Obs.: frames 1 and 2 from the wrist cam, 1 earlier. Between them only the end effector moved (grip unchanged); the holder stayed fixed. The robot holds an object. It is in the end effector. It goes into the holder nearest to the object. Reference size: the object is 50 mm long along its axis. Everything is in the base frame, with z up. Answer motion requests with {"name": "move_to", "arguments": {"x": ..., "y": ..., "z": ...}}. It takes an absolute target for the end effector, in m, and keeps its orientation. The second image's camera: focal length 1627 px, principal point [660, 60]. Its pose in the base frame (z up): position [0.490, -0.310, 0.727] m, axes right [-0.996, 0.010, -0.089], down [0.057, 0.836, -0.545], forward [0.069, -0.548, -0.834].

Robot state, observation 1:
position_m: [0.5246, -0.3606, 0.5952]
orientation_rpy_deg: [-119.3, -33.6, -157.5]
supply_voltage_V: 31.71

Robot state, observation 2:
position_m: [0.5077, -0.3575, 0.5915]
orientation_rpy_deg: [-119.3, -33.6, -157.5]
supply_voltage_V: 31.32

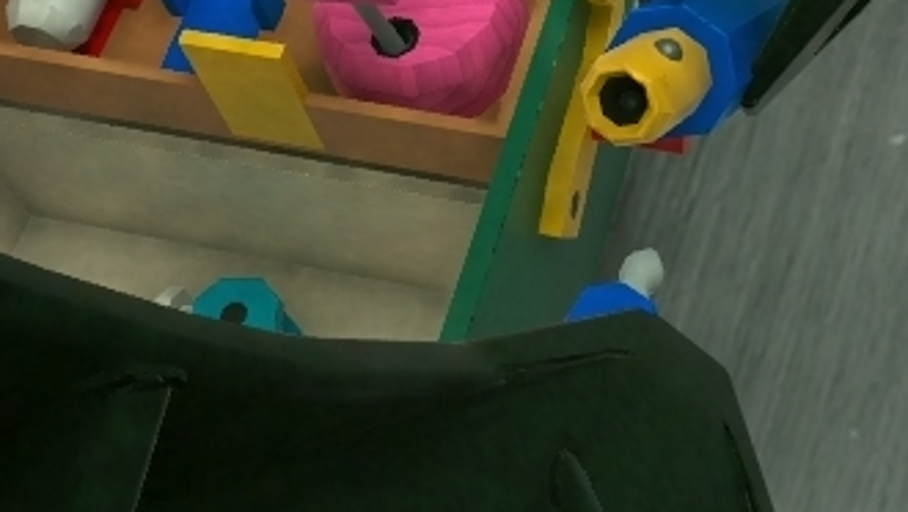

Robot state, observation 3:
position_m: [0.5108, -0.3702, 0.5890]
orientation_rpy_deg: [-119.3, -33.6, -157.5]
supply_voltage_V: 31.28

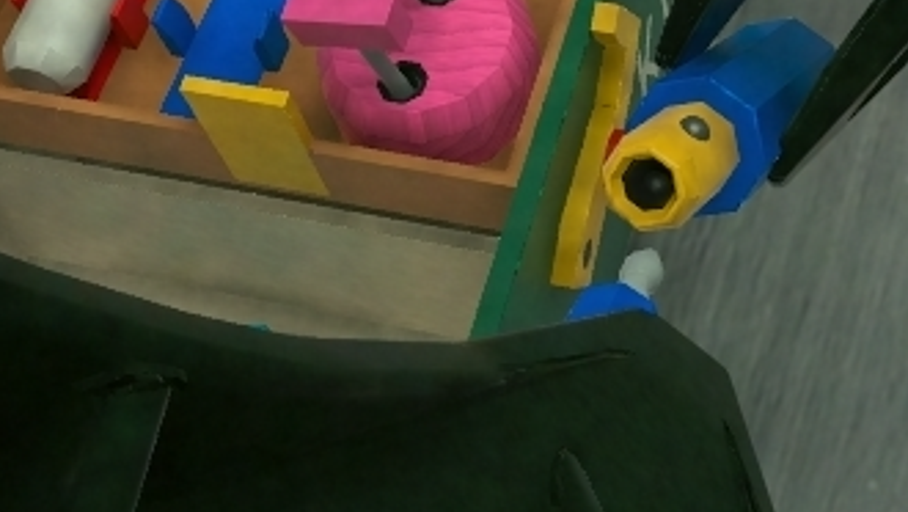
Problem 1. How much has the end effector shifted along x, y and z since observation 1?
[-0.0138, -0.0096, -0.0062]

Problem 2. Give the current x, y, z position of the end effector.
[0.5108, -0.3702, 0.5890]

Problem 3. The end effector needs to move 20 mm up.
{"name": "move_to", "arguments": {"x": 0.5108, "y": -0.3702, "z": 0.6090}}
